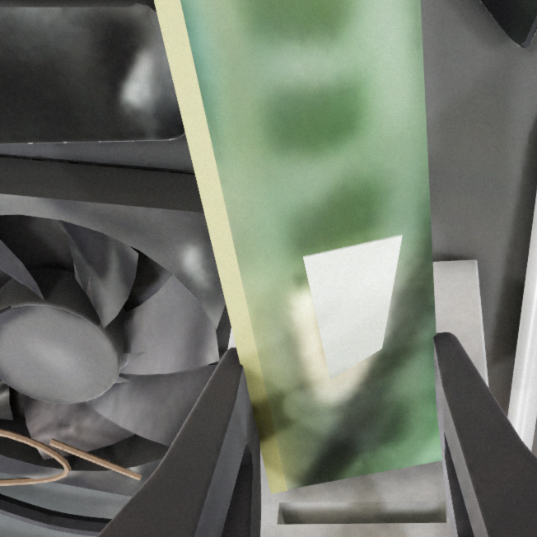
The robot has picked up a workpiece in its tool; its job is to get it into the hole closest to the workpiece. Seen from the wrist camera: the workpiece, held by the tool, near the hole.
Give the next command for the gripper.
Roll the workpiece 13° clockwise, as seen from its back end. Then slide it straight in.

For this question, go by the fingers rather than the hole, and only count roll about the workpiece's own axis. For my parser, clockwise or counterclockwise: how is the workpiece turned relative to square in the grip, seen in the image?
counterclockwise

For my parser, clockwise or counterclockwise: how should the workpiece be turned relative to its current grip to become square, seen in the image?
clockwise

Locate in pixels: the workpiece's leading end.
(354, 468)

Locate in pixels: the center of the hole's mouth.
(360, 512)

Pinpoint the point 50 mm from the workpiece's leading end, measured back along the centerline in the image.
(324, 255)

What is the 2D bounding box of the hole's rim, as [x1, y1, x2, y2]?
[277, 501, 446, 524]

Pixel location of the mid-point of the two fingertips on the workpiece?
(342, 364)

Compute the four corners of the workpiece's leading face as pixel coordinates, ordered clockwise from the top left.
(268, 474), (436, 442), (442, 461), (271, 493)

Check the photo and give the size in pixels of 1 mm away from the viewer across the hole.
4.8

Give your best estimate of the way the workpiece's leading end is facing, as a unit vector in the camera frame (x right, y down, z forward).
[0.14, 0.76, 0.64]

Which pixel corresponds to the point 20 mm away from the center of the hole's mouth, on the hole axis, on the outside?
(349, 446)

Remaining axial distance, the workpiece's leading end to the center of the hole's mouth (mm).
13.8 mm

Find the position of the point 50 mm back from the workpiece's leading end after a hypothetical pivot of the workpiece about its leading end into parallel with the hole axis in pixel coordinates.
(319, 257)

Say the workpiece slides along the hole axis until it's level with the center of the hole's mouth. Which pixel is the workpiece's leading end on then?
(362, 512)

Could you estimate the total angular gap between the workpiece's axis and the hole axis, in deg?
1°
